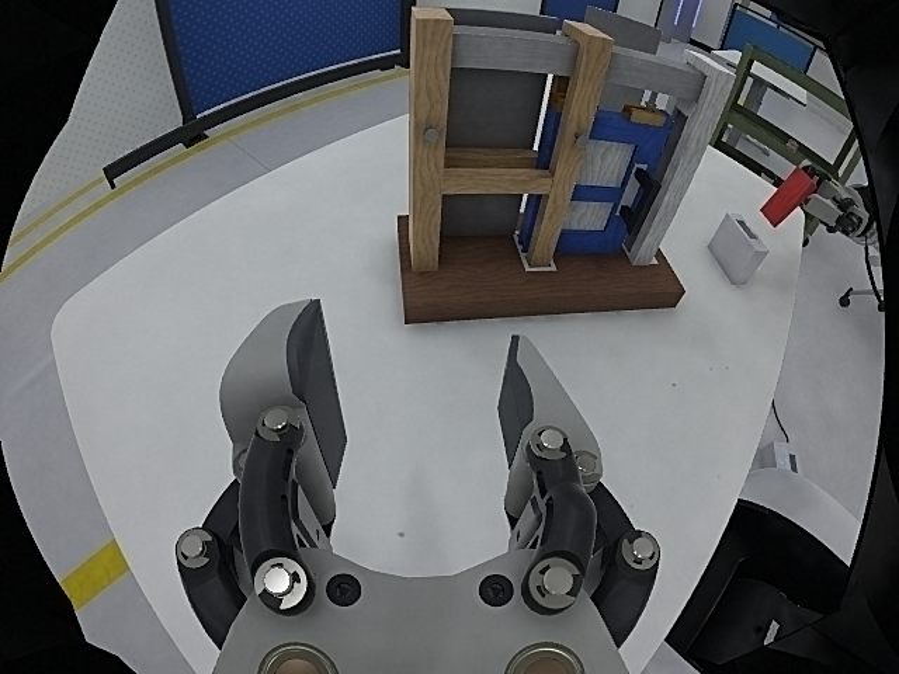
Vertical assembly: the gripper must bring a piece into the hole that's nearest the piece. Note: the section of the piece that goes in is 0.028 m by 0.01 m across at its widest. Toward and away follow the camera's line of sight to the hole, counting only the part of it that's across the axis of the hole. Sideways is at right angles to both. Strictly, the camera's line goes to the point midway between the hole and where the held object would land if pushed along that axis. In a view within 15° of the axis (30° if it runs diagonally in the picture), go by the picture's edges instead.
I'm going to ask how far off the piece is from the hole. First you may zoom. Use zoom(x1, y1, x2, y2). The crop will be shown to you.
zoom(690, 140, 860, 310)
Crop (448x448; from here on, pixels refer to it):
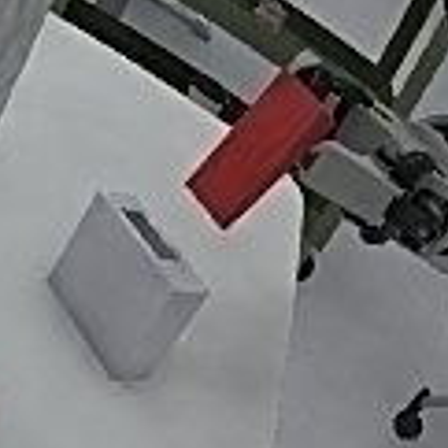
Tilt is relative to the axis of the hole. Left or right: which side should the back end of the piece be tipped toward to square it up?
Left
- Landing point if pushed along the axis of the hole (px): (171,259)
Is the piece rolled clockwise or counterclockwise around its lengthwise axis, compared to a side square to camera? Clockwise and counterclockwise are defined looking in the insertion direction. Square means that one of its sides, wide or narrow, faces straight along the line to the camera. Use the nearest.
Clockwise
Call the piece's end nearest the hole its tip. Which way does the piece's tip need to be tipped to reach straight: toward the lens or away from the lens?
Away from the lens, by 17°.
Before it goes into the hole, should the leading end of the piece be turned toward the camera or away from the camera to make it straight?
away
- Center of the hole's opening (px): (149,234)
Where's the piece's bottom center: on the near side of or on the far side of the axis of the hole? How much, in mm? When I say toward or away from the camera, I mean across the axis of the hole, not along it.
Can't tell exactly from this view: somewhere between 21.0 mm to the near side and 4.0 mm to the near side. A closer look or another angle would help.
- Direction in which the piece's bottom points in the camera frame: [-0.41, 0.57, 0.71]
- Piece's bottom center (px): (203,207)
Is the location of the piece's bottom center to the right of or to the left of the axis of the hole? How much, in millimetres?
Right, 13.5 mm
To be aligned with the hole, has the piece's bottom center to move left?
Yes
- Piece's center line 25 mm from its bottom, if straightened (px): (232,160)
